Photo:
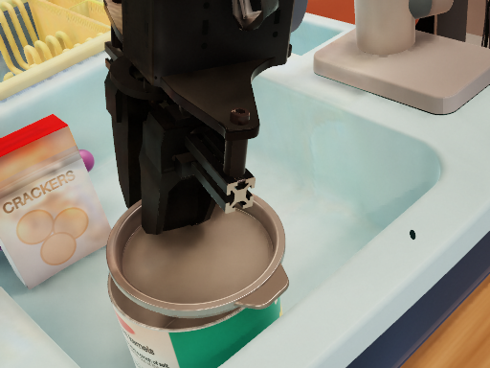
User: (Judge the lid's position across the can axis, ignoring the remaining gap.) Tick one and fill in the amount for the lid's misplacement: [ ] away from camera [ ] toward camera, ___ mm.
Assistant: Toward camera, 1.0 mm

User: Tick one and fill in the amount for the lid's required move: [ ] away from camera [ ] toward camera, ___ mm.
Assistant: Away from camera, 1.0 mm

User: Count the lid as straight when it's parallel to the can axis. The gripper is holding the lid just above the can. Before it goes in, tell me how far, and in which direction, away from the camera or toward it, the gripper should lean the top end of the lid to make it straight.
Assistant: 4 degrees, away from the camera

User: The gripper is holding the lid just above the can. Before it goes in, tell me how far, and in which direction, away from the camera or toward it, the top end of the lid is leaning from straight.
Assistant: 4 degrees, toward the camera

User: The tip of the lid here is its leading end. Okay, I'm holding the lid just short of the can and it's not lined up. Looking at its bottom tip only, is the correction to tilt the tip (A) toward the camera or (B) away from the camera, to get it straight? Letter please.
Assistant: A

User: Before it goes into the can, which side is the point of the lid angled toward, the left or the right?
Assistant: It's angled toward the left.

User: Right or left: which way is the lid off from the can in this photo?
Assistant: It's off to the right.
